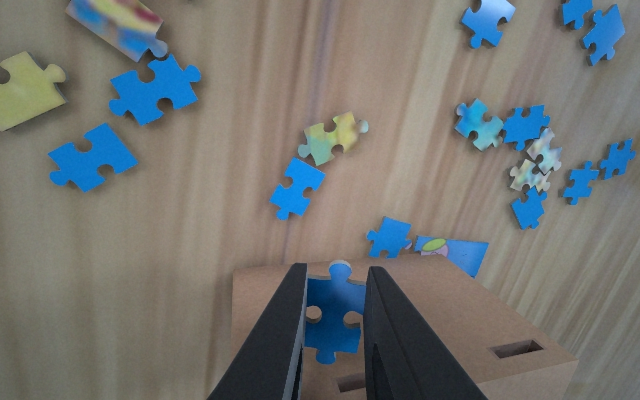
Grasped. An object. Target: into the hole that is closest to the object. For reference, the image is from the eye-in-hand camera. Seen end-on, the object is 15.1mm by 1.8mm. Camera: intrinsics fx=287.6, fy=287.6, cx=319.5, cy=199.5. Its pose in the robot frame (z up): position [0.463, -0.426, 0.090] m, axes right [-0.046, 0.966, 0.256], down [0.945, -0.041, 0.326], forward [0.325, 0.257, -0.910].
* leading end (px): (324,361)
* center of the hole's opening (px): (368,379)
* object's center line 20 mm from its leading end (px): (335,298)
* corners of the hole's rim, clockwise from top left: (335,378), (394,366), (401,379), (340,392)
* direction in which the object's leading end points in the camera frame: [-0.12, 0.94, 0.32]
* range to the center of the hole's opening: 9.1 cm
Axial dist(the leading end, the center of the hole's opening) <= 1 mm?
no
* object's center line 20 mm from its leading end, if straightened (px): (330,297)
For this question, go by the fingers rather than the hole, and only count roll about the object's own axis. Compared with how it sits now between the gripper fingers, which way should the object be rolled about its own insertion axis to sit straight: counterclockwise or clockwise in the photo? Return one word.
counterclockwise
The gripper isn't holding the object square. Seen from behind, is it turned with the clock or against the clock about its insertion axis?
It's turned with the clock.
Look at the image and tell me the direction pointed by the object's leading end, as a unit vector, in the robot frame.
[1.00, -0.07, -0.02]
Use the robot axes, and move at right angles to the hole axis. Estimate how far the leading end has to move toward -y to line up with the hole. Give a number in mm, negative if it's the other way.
-11.6
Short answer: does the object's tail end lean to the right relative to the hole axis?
yes
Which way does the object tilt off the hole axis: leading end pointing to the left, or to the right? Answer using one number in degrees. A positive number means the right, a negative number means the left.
-3
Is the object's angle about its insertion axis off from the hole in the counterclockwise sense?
No.
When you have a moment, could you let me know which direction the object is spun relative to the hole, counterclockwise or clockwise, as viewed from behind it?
Clockwise
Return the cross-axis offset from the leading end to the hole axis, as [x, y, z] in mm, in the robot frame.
[0.2, 11.6, 3.5]
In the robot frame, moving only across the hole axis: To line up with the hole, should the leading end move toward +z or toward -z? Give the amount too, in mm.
+z, 3.5 mm
